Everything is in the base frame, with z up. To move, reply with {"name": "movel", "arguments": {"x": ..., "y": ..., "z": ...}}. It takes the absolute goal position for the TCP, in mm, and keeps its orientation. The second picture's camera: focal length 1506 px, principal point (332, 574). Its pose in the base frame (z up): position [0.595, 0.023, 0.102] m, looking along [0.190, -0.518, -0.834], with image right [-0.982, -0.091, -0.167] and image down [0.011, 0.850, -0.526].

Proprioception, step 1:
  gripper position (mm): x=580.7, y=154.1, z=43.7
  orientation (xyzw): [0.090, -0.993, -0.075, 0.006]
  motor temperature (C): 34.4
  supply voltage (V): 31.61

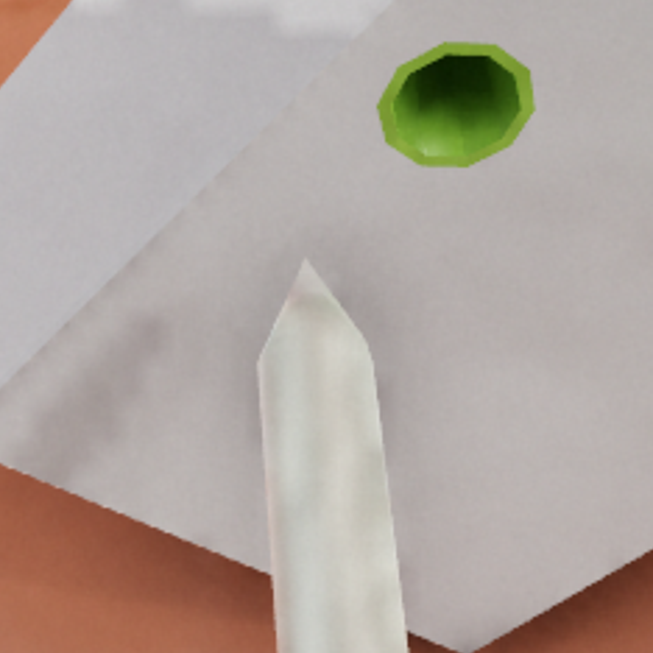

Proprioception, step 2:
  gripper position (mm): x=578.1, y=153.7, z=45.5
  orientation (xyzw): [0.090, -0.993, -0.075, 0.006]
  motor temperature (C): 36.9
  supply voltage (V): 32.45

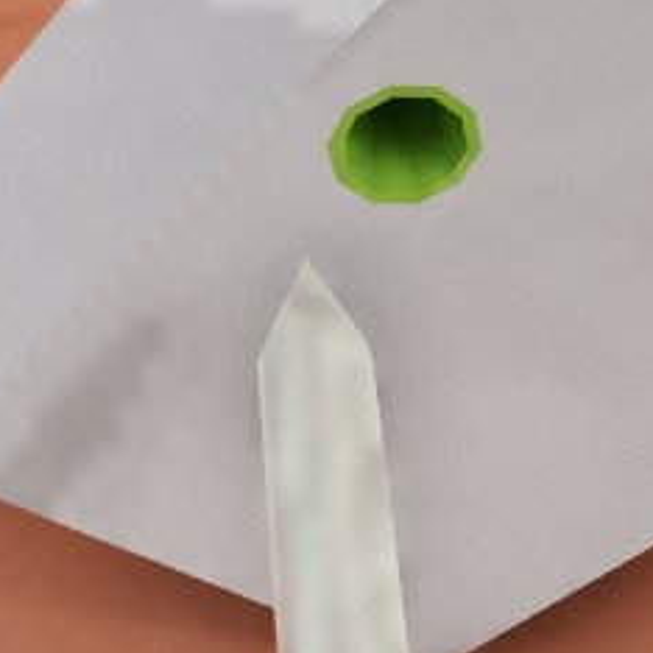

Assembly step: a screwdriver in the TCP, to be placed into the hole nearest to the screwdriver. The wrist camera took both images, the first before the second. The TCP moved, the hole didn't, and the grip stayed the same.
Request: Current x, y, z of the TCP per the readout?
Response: x=578.1, y=153.7, z=45.5
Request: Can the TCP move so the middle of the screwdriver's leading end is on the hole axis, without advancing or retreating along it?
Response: {"name": "movel", "arguments": {"x": 573.3, "y": 152.9, "z": 43.0}}
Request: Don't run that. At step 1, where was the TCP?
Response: x=580.7, y=154.1, z=43.7
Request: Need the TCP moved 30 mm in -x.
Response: {"name": "movel", "arguments": {"x": 548.1, "y": 153.7, "z": 45.5}}
